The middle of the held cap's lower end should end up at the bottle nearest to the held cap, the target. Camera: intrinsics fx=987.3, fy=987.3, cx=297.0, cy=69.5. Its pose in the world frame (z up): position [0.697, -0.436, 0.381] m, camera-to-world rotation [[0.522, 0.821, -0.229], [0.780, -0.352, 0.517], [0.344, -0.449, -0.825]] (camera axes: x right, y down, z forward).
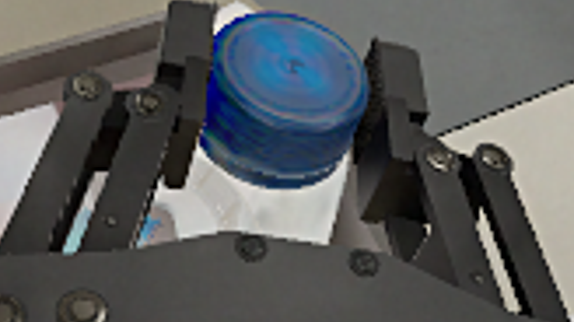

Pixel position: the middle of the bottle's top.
[183, 209]
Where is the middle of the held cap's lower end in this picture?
[267, 126]
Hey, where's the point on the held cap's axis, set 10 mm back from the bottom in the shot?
[281, 91]
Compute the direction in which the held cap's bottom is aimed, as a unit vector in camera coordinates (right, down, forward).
[-0.28, 0.69, 0.67]
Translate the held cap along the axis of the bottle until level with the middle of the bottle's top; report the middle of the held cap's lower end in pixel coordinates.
[223, 182]
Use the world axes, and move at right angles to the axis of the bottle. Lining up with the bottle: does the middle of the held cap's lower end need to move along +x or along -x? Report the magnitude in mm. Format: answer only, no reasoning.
1.3 mm +x
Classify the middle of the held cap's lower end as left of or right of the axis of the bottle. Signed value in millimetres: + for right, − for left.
8.5
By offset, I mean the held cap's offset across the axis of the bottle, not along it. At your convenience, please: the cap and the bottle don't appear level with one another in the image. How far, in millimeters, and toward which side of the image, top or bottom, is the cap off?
Toward the top, 7.3 mm
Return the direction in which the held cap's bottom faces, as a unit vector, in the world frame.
[0.27, -0.11, -0.96]
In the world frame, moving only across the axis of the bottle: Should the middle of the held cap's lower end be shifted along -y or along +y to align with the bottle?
-y
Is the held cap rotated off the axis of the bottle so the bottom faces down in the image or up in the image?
down
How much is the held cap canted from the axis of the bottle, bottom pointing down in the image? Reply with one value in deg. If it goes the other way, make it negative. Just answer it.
17
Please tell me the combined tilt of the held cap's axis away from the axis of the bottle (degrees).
17
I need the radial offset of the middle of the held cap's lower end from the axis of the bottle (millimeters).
11.2
